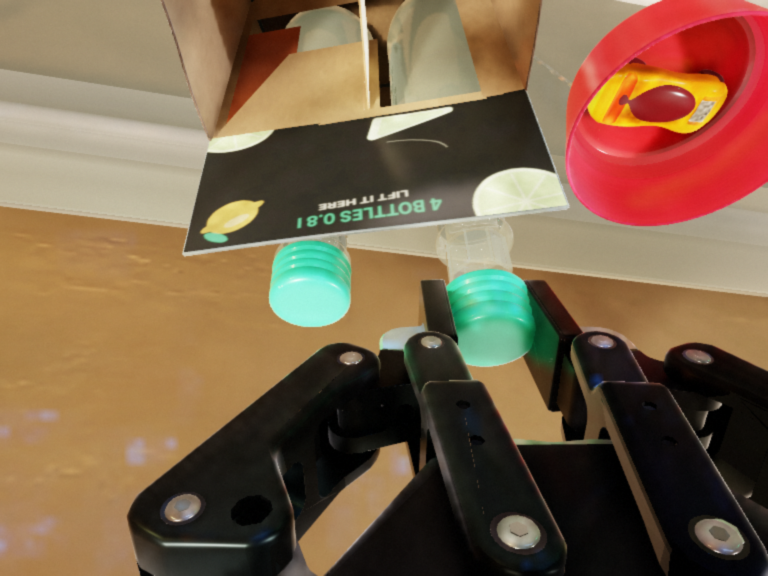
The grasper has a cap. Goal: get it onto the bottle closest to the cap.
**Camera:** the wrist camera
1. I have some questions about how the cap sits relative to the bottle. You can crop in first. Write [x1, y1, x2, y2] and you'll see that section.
[420, 220, 610, 410]
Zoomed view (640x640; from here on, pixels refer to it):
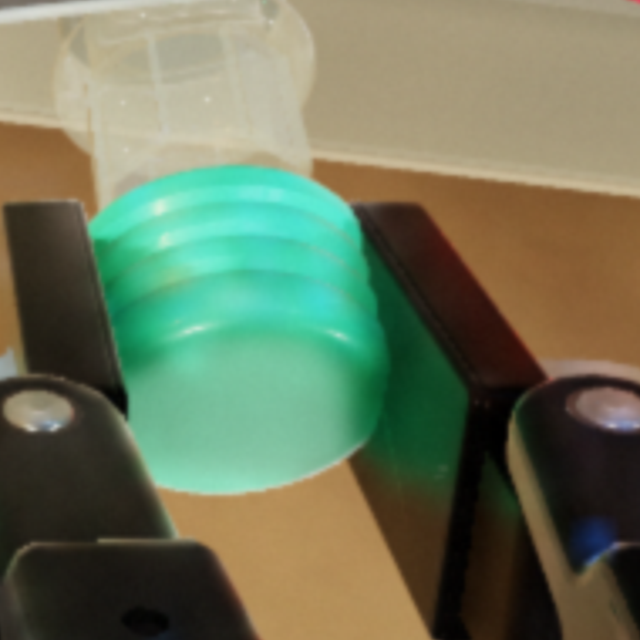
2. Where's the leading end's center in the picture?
(213, 258)
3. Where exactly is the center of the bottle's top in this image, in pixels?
(204, 200)
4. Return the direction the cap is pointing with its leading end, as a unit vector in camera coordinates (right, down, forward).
[-0.01, -0.76, 0.65]
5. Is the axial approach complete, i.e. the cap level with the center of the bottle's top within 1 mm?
no
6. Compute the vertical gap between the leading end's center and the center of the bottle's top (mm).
9.6 mm
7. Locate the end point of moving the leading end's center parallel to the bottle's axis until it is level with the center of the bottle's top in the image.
(198, 177)
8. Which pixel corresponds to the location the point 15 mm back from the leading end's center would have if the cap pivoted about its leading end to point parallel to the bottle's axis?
(238, 399)
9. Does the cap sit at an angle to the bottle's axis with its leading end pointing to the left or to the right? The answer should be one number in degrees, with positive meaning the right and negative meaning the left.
1
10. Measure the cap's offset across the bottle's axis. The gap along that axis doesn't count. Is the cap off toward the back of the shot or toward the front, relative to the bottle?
Toward the front
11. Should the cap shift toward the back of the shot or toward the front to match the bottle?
Toward the back
